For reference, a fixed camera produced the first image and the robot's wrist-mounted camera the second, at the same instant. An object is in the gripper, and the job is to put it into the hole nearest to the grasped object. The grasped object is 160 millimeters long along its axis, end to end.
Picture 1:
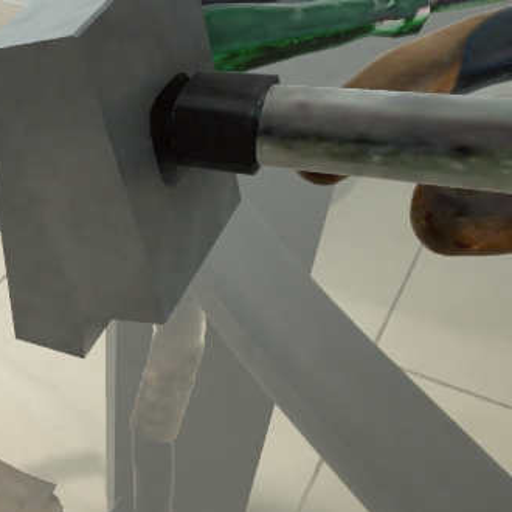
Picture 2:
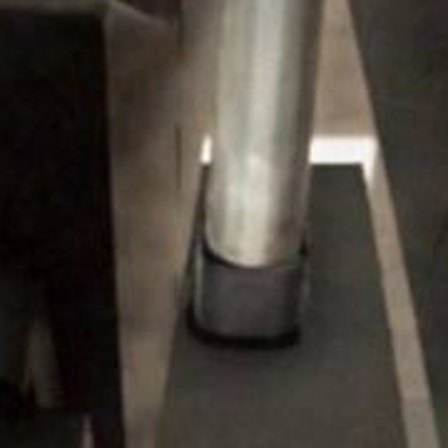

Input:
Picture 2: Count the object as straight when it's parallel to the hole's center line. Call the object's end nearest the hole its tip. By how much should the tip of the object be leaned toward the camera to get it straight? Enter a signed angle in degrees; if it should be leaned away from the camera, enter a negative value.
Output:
-10°
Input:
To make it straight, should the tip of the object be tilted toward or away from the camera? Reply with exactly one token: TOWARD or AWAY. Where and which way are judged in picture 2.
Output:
AWAY
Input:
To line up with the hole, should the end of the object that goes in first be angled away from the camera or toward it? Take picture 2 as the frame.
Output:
away
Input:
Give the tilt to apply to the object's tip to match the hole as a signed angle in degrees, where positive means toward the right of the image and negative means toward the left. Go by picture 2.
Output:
-3°
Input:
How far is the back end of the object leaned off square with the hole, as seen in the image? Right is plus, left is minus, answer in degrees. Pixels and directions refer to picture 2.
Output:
-3°
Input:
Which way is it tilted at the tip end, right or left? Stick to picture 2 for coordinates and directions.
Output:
right
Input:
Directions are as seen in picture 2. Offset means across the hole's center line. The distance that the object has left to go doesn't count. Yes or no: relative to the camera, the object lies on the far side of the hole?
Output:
No
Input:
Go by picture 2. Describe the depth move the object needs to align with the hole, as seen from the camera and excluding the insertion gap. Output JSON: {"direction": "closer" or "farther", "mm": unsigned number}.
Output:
{"direction": "farther", "mm": 2.0}
